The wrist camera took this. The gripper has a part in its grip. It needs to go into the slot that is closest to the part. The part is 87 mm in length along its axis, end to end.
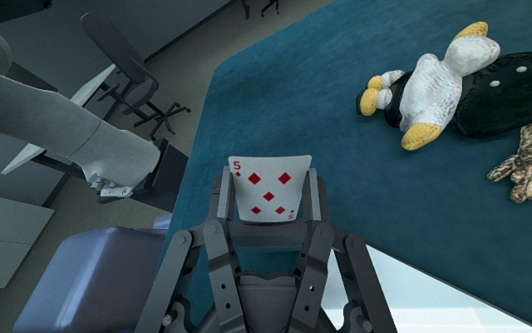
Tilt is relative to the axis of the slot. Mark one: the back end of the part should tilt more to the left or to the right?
left
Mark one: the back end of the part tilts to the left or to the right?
right
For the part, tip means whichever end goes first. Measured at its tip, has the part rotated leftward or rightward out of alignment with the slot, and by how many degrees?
Leftward, 4.2°
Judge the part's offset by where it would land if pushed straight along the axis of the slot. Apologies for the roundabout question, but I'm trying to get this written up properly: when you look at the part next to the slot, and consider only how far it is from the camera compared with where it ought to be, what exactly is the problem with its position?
It's too close to the camera
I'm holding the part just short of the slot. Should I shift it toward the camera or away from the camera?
I should shift it away from the camera.
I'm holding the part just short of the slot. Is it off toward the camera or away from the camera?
It's off toward the camera.
